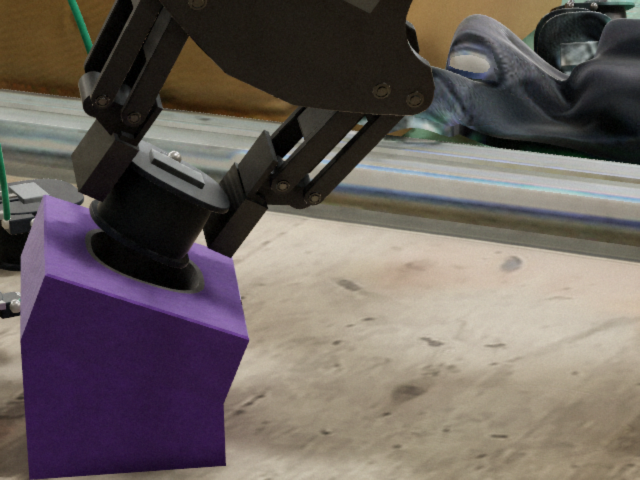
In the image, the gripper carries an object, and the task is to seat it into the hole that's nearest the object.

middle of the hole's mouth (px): (144, 260)
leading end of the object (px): (137, 236)
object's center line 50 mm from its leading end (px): (225, 84)
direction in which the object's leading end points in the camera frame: [-0.50, 0.84, 0.22]
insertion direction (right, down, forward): [-0.36, 0.88, 0.30]
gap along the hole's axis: 5.5 mm
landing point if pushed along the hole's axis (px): (130, 253)

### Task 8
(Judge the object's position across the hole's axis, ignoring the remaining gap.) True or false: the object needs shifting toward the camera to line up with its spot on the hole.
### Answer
True

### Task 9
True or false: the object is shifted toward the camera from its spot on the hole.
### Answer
False

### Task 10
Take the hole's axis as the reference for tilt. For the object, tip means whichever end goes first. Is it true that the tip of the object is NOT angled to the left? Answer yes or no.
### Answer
no

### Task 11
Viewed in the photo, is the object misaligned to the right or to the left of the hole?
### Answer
Left

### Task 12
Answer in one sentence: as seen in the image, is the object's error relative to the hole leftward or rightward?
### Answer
Its error is leftward.

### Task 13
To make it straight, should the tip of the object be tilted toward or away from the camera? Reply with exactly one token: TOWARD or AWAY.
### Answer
AWAY

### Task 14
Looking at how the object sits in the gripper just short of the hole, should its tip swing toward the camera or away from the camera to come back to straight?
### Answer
Its tip should swing 4° away from the camera.
